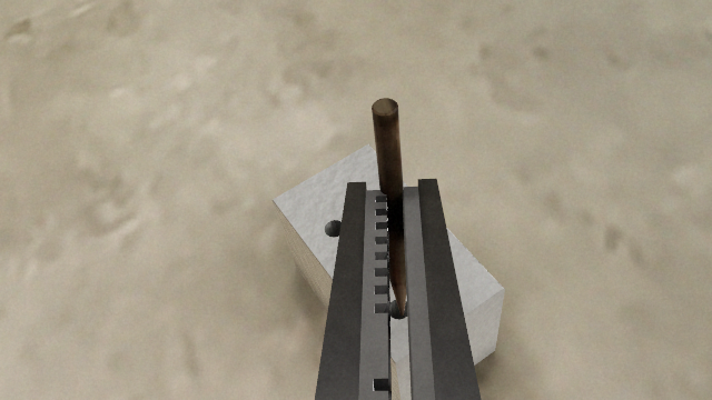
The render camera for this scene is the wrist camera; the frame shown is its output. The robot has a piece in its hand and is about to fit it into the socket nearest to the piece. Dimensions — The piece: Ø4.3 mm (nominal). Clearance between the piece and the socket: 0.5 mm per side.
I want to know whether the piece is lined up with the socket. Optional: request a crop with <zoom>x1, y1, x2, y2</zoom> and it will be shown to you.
<zoom>350, 220, 470, 340</zoom>
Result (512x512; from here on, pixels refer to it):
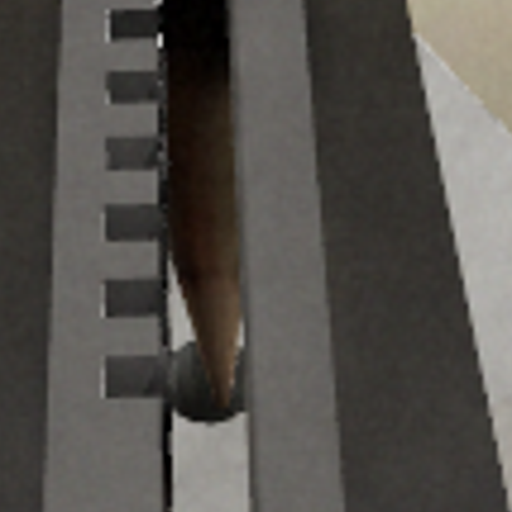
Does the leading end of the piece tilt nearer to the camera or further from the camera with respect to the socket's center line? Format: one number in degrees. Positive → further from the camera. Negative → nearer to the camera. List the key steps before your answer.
Leading end at [222, 403]
30 mm back along its center line: [195, 73]
If it were straight, that would be at [190, 121]
The difference has a component of 48.9 px further from the camera
At about 17.93 px/mm, that's 48.9 / 17.93 = 2.7 mm
Its tail end leans asin(2.7 / 30) = 5° that way, so its leading end points nearer to the camera
=> -5
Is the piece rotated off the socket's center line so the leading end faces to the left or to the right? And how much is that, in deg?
Left, 1°
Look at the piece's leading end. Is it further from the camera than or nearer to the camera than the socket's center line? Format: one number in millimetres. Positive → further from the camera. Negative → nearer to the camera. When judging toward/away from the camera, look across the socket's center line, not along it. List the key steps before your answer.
Leading end at [222, 403], socket at [208, 380]
Gap along the axis ≈ 0.3 mm
Pushed straight in, it lands at [222, 405]
Its miss has a component of 26.5 px nearer to the camera
Scale that way ≈ 16.29 px/mm
Offset = 26.5 / 16.29 = 1.6 mm
=> -1.6
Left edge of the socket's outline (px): [160, 385]
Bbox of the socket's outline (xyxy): [161, 337, 256, 423]
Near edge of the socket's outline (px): [214, 424]
